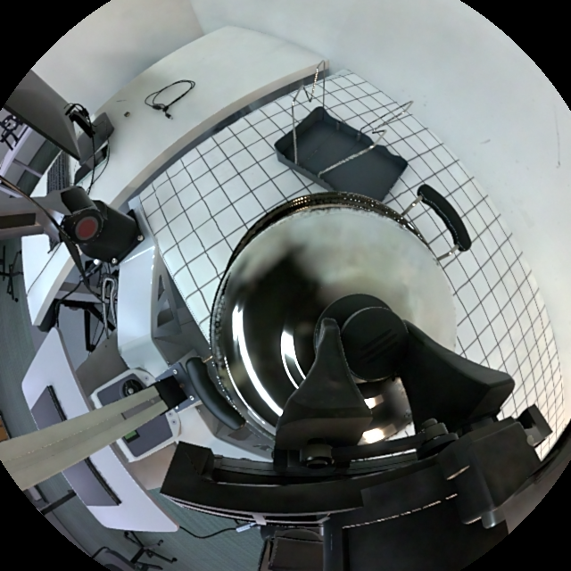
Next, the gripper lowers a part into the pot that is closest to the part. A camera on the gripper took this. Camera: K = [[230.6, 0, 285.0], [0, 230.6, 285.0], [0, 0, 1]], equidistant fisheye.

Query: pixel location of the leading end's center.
x=342, y=334

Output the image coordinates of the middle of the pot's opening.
x=339, y=304

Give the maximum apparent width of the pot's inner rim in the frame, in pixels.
224 px

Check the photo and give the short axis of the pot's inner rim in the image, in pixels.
220 px

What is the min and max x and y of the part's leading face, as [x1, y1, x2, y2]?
[209, 206, 450, 450]

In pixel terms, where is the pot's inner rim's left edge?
x=221, y=304

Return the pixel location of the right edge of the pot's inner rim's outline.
x=443, y=301

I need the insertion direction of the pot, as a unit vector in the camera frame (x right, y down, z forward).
[0.10, 0.11, 0.99]

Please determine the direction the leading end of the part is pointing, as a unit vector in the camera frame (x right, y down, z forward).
[0.02, 0.13, 0.99]

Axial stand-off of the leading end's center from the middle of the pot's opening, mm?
Hard to tell from nearly end-on: probably 17 to 39 mm. A look from the side would help.

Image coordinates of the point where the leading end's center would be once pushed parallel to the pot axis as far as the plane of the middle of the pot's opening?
x=338, y=331

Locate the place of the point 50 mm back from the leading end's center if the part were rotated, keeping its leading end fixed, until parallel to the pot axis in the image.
x=355, y=342

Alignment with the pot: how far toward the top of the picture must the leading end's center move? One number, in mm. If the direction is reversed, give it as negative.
24.7

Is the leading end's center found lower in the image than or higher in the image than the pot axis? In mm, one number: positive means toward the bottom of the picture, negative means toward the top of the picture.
24.7
